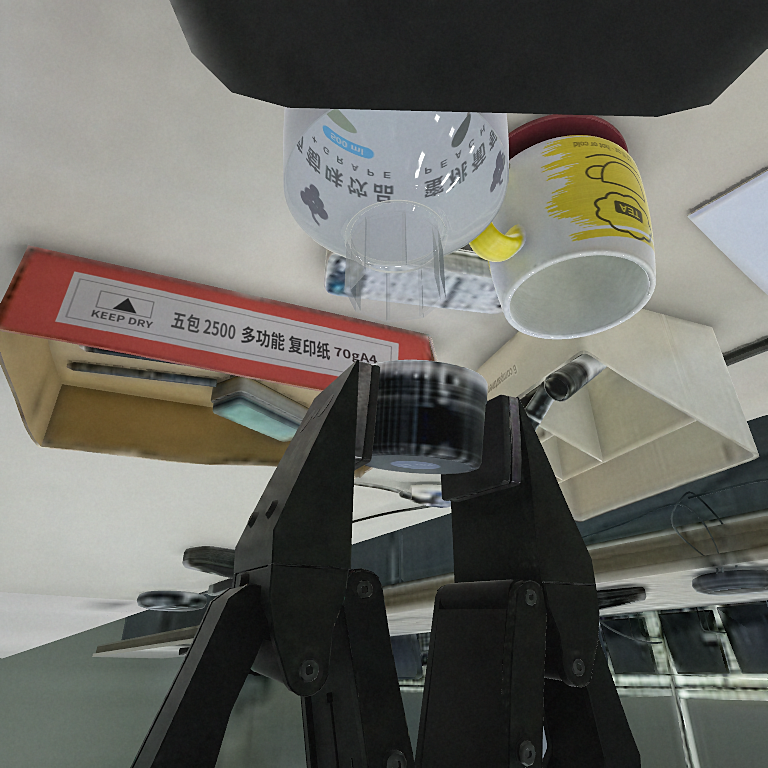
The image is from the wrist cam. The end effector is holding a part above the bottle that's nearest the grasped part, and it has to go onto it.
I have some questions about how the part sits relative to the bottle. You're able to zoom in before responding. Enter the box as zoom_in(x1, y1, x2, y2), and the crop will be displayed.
zoom_in(240, 220, 600, 580)
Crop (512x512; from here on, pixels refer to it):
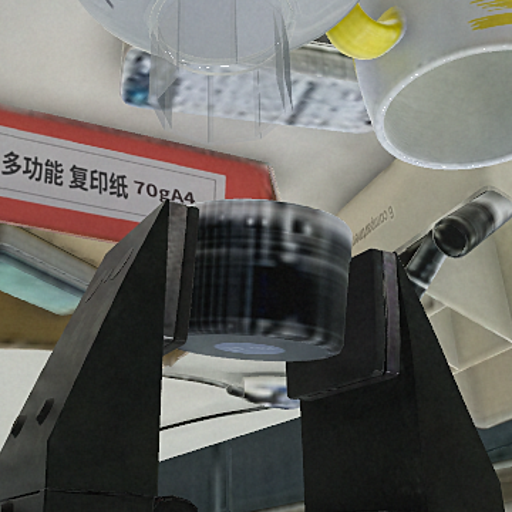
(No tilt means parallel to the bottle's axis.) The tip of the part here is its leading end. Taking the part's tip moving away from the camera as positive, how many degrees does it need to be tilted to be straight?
11°
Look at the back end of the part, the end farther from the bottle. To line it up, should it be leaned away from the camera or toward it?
Toward it
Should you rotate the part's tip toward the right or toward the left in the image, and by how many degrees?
Toward the left, 5°
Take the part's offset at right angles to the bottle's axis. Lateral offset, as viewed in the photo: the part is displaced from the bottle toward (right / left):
Right
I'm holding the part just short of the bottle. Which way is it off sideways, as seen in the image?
Right.
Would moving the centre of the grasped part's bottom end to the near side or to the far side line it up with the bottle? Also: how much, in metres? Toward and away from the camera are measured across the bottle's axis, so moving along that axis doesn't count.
0.0018 m to the near side
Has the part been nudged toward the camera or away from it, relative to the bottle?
Away from it
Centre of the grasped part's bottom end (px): [256, 229]
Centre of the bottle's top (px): [221, 106]
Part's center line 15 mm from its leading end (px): [250, 316]
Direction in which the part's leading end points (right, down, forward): [0.08, -0.96, 0.29]
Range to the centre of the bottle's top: 14.7 cm
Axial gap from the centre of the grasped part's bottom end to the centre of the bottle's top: 0.0244 m
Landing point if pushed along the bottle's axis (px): [251, 111]
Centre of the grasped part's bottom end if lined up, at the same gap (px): [223, 225]
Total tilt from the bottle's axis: 12°
